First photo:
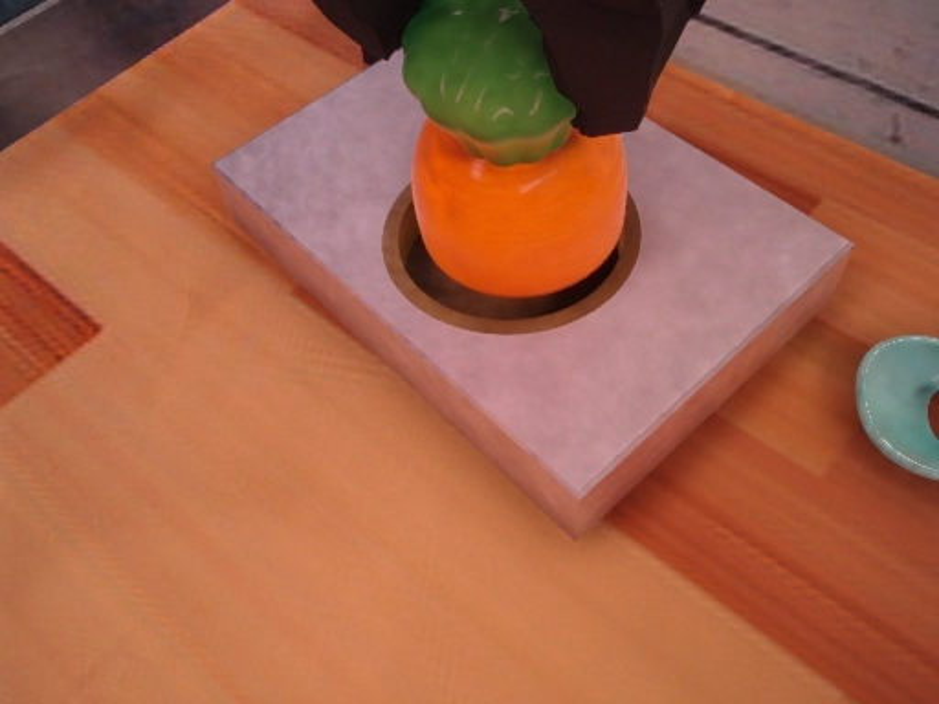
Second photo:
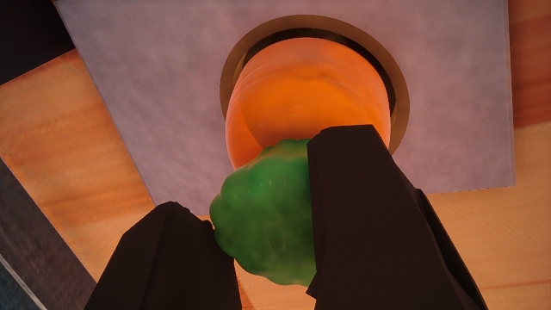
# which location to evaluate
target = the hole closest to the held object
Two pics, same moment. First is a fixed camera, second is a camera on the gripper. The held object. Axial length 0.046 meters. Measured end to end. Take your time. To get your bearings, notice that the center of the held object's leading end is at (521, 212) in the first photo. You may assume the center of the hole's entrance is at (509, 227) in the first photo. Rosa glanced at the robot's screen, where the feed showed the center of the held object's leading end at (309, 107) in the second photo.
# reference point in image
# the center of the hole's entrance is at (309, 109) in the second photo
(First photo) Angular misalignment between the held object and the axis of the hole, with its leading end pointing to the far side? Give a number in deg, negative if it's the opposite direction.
+6
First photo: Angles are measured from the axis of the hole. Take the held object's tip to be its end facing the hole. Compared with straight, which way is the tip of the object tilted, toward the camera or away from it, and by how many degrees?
Away from the camera, 6°
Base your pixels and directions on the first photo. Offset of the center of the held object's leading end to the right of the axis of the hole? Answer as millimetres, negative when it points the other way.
+2.2
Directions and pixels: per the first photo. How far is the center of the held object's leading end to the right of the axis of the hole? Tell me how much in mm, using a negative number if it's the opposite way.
+2.2
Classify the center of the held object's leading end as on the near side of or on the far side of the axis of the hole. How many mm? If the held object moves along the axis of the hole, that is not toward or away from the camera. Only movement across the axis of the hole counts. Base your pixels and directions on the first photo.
Far side, 0.7 mm
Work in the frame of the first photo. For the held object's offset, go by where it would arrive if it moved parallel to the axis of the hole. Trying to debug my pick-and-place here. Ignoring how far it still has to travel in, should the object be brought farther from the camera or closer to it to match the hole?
Closer
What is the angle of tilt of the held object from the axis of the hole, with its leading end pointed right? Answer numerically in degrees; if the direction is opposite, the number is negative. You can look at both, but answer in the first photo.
+2
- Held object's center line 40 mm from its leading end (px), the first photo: (505, 40)
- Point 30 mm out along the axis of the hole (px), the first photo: (503, 98)
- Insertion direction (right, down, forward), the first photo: [0.07, 0.56, 0.83]
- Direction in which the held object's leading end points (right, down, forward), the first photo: [0.11, 0.47, 0.88]
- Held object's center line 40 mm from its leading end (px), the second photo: (291, 227)
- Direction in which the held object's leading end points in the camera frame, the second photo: [0.13, -0.61, 0.78]
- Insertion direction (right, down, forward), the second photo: [0.21, -0.54, 0.82]
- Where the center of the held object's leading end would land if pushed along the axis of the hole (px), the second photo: (311, 101)
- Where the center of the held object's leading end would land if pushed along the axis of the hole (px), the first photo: (521, 224)
